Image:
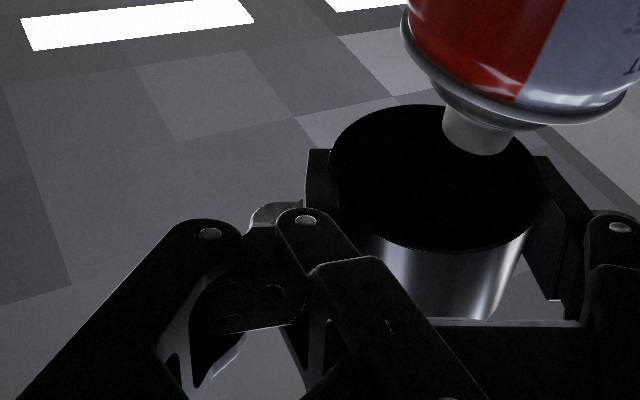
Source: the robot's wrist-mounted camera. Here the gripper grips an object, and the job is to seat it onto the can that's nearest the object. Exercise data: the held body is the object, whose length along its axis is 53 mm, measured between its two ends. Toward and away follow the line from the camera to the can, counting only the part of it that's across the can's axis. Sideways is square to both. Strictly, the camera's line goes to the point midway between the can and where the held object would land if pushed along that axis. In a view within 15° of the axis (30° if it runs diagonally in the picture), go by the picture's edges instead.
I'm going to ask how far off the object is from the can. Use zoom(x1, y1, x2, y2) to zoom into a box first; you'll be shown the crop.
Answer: zoom(270, 0, 640, 370)
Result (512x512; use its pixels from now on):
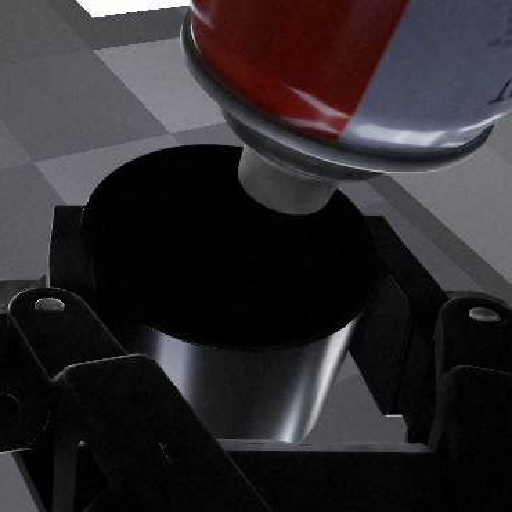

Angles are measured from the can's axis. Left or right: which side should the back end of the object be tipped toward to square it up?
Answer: Left

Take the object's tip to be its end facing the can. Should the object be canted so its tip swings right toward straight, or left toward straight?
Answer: Right

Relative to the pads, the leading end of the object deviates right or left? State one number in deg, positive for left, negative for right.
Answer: 0.2

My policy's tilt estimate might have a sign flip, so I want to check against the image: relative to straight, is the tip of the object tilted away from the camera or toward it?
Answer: The tip is tilted toward the camera.

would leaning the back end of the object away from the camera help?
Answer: no

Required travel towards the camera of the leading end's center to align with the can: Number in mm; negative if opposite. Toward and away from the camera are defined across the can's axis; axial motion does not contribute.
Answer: -9.3

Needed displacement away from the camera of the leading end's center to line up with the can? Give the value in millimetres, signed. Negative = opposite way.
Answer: 9.3
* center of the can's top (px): (282, 186)
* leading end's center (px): (228, 234)
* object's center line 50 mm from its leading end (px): (191, 400)
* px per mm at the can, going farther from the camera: 3.2
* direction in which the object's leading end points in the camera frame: [0.03, -0.69, -0.72]
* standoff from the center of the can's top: 7.3 mm
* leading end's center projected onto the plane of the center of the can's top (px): (241, 203)
